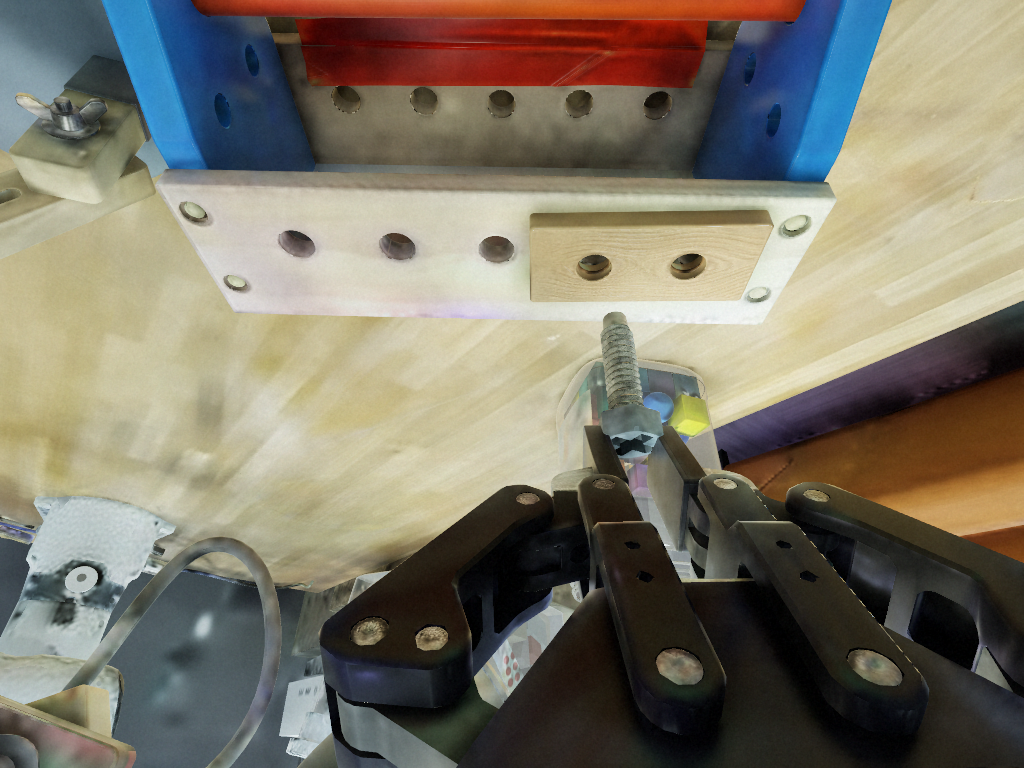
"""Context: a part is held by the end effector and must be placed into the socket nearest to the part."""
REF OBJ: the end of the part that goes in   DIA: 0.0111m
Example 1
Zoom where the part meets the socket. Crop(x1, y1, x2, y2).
crop(480, 230, 700, 450)
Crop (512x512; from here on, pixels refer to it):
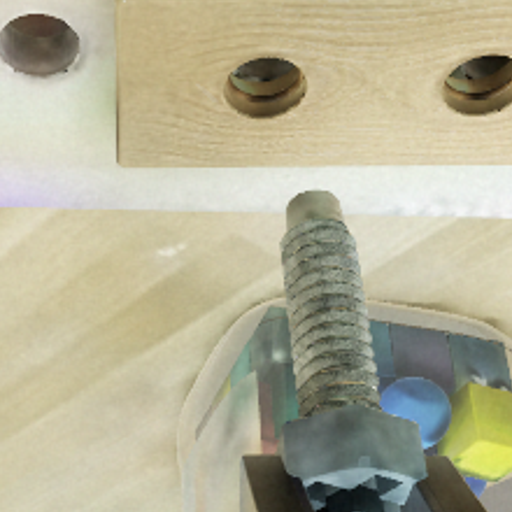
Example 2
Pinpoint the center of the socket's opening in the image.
(265, 89)
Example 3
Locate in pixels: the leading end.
(312, 205)
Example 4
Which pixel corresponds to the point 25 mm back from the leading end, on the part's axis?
(329, 339)
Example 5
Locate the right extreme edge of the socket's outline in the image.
(306, 83)
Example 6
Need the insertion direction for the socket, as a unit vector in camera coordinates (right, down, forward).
[0.02, -0.83, 0.56]
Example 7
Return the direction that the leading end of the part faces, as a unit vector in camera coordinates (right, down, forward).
[0.00, -0.84, 0.55]
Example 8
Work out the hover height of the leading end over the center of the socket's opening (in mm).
27.8
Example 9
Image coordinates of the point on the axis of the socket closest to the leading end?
(276, 215)
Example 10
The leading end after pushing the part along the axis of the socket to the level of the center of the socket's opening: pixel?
(298, 78)
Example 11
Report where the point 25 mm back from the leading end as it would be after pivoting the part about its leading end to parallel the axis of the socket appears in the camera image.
(327, 337)
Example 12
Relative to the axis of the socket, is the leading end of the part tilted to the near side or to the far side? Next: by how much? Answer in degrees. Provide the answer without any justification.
1° to the near side
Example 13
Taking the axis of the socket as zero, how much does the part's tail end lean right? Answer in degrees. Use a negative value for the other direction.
1
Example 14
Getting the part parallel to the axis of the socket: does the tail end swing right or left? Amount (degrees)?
1° left
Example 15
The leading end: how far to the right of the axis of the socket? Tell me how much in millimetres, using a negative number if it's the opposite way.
5.6
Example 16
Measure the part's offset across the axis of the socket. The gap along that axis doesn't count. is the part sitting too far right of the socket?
yes
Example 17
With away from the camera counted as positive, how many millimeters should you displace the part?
1.4 mm
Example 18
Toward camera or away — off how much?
1.4 mm toward the camera.
